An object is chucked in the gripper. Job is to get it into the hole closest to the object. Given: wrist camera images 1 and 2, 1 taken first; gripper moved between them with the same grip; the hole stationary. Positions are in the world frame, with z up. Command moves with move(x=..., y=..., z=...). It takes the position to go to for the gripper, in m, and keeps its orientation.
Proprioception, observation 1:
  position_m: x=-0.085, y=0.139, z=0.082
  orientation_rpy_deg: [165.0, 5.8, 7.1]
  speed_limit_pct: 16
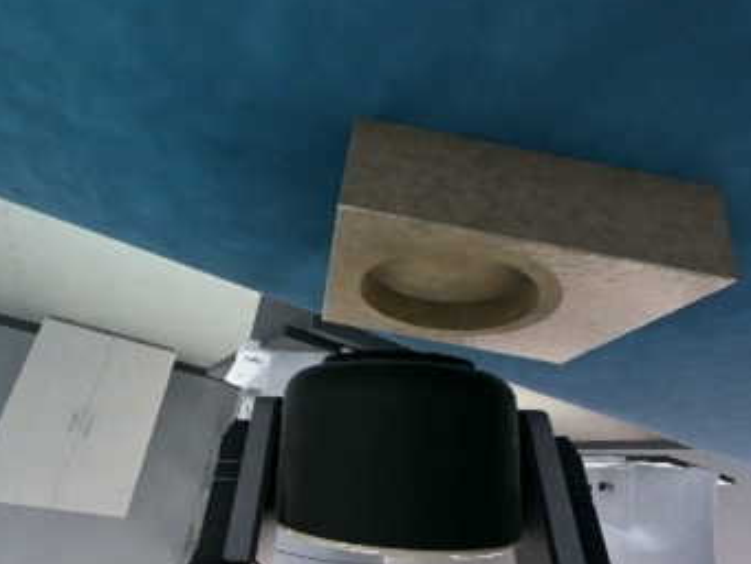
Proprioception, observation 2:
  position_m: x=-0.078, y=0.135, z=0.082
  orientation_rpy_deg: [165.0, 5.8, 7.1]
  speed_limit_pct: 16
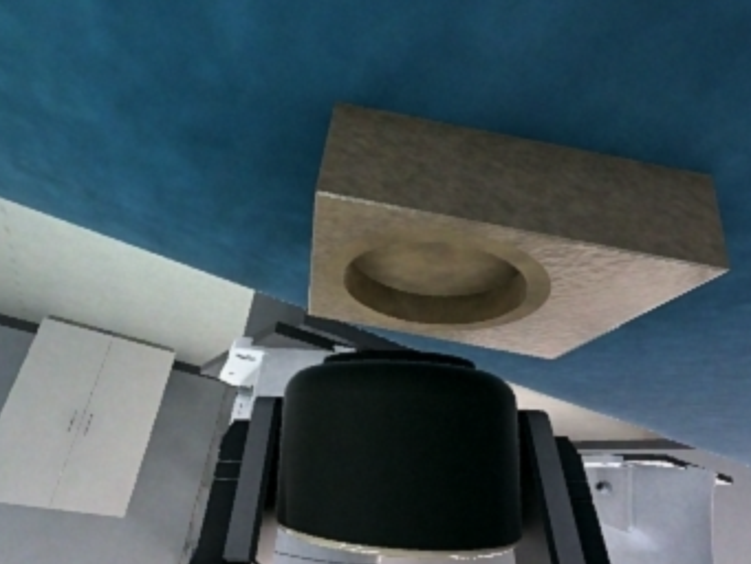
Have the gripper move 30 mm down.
move(x=-0.078, y=0.135, z=0.052)
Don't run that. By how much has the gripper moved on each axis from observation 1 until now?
x=0.007, y=-0.004, z=0.000
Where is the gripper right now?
x=-0.078, y=0.135, z=0.082
